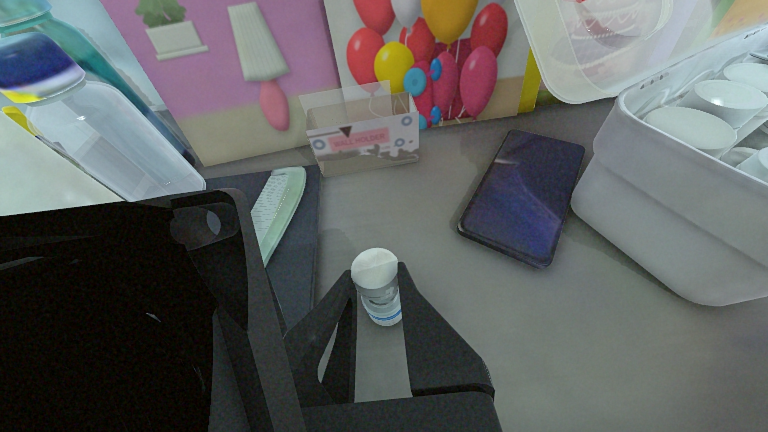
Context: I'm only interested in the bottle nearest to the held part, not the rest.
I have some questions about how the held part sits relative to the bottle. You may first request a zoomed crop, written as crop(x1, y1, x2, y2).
crop(330, 230, 430, 330)
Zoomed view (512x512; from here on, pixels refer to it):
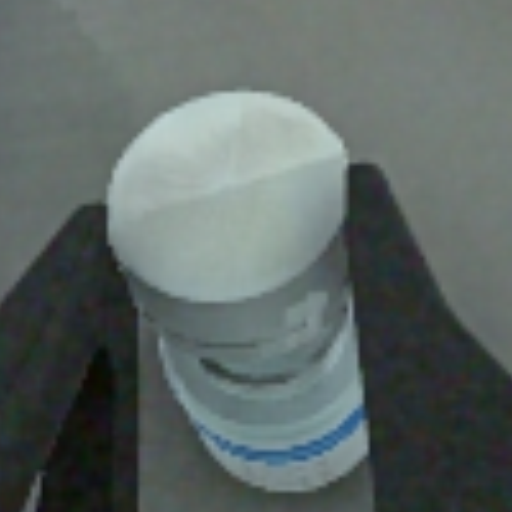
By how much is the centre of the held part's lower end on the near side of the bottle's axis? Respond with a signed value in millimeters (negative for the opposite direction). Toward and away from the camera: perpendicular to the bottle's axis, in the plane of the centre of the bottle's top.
0
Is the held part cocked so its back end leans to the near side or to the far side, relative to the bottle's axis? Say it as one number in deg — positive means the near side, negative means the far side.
-10
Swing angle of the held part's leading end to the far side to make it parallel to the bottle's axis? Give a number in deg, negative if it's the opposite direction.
10
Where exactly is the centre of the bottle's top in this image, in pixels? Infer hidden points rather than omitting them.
[261, 300]
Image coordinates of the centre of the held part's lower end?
[245, 247]
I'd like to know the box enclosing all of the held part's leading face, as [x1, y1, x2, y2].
[126, 146, 365, 362]
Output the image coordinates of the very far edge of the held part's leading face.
[213, 154]
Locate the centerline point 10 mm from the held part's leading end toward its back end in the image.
[229, 198]
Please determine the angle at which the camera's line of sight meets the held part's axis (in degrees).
32°
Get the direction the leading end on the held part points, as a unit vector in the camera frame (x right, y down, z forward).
[0.15, 0.70, 0.70]
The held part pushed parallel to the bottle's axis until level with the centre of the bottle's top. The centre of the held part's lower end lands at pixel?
[262, 298]
